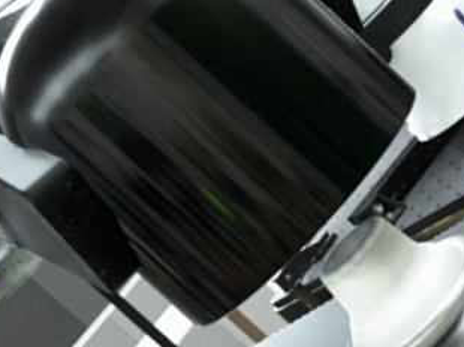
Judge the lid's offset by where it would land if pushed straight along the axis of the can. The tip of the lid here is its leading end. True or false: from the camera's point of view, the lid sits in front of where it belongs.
True
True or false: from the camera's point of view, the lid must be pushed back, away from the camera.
True
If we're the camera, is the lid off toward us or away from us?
toward us
